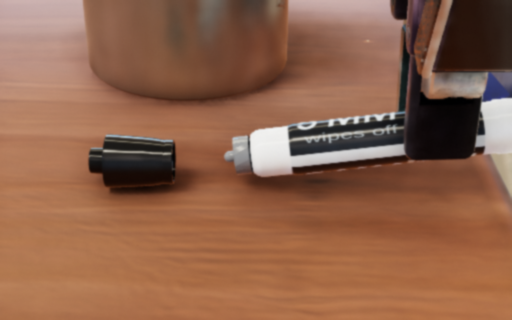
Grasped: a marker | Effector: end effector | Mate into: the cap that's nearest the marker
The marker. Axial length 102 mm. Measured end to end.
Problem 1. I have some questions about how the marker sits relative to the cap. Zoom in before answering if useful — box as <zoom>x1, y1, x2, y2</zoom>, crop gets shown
<zoom>140, 10, 420, 290</zoom>
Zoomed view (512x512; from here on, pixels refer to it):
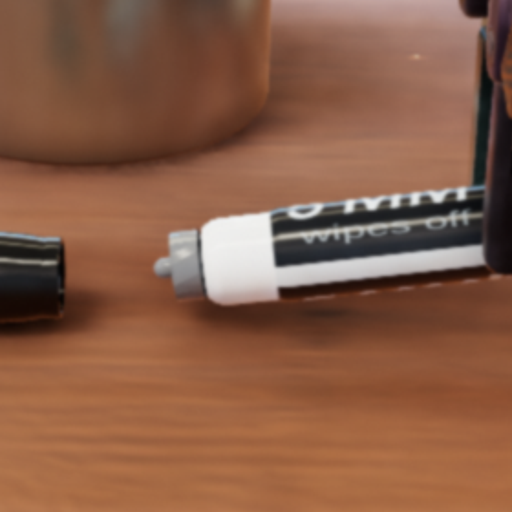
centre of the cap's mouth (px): x=61, y=277
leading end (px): x=153, y=269
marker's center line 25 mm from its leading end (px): x=286, y=254
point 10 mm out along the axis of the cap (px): x=115, y=278
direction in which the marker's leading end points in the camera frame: [-0.99, 0.11, 0.08]
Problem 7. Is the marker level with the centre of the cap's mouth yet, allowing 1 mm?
no
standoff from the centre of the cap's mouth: 17 mm
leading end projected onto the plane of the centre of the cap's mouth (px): x=61, y=267
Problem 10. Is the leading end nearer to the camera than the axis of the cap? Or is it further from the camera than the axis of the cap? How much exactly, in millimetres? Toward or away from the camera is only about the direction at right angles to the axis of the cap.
Hard to tell from this view: somewhere between 10 mm nearer and 8 mm further. I'd look again from closer, or from another side.
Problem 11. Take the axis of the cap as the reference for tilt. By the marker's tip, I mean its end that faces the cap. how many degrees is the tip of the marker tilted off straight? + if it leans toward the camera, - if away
-6°
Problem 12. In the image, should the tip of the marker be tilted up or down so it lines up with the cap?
up
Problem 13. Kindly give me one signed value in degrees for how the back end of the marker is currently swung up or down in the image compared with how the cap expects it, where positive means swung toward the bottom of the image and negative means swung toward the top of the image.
-7°
